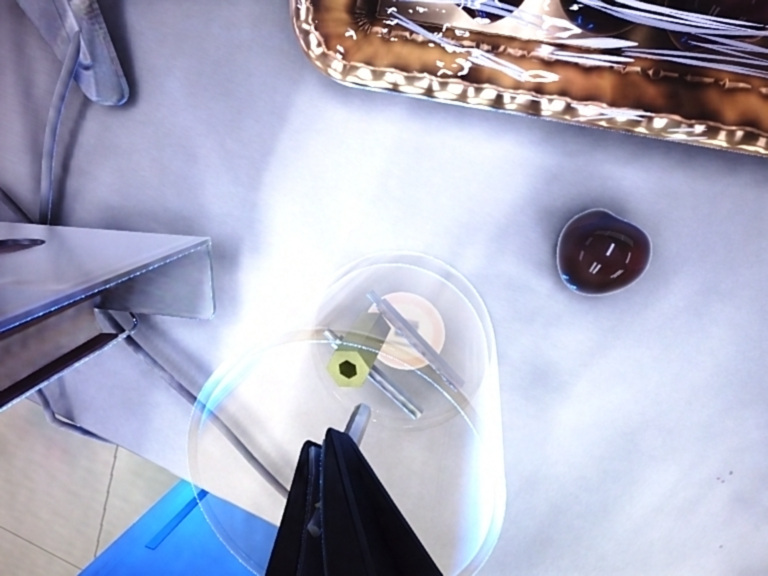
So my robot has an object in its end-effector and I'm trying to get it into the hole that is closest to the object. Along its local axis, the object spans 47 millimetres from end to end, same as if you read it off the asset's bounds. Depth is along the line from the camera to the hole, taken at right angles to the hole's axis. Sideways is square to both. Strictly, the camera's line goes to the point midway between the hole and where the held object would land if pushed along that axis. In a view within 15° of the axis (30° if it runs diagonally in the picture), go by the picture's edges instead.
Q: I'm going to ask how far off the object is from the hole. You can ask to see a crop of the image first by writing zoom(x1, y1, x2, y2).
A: zoom(310, 340, 440, 470)
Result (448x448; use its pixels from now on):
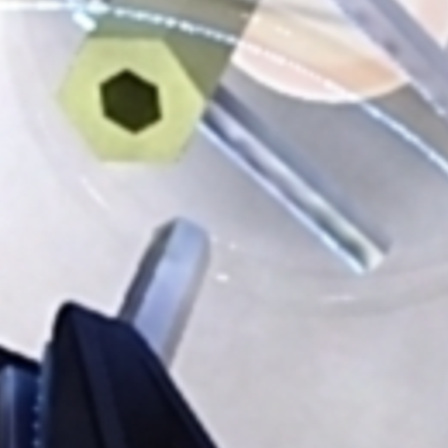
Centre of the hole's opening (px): (130, 101)
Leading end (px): (183, 243)
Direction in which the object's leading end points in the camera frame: [0.19, -0.32, 0.93]
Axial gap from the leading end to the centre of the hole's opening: 0.0108 m
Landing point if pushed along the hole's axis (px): (211, 182)
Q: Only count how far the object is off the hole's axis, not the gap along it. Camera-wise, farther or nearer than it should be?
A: Farther
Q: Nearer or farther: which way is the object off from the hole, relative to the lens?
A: Farther
